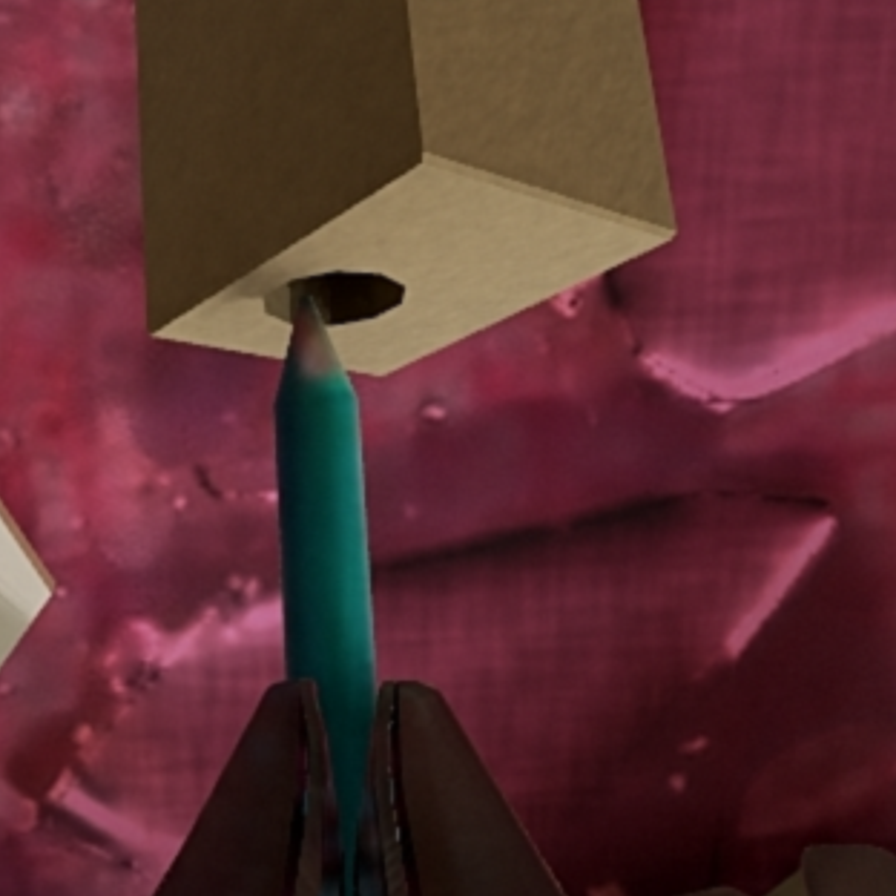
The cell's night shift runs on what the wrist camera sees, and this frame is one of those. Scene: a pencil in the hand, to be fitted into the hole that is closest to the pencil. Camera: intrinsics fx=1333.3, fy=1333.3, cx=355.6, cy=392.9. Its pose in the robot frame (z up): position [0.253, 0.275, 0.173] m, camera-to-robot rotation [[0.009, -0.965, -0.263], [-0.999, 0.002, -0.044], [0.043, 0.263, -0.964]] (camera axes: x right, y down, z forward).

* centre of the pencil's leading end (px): (306, 297)
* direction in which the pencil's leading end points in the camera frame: [-0.06, -0.95, 0.31]
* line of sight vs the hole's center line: 68.2°
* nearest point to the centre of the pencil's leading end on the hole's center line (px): (335, 308)
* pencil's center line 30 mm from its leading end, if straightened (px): (333, 665)
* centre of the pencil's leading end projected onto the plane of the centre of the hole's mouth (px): (305, 288)
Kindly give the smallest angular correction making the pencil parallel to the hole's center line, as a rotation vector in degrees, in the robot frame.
[1, 0, 1]
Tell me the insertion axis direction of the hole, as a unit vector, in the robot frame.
[0.84, 0.07, -0.55]
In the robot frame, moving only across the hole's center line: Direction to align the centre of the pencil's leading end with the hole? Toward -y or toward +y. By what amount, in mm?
-y, 2.5 mm
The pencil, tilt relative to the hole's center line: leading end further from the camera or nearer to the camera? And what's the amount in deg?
further, 0.3°
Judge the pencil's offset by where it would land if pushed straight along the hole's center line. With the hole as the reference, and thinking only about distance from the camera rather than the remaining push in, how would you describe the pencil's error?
Closer to the camera than the target
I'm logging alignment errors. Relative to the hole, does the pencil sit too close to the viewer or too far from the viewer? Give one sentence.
It sits too close to the viewer.
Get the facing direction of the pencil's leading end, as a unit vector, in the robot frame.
[0.83, 0.04, -0.55]
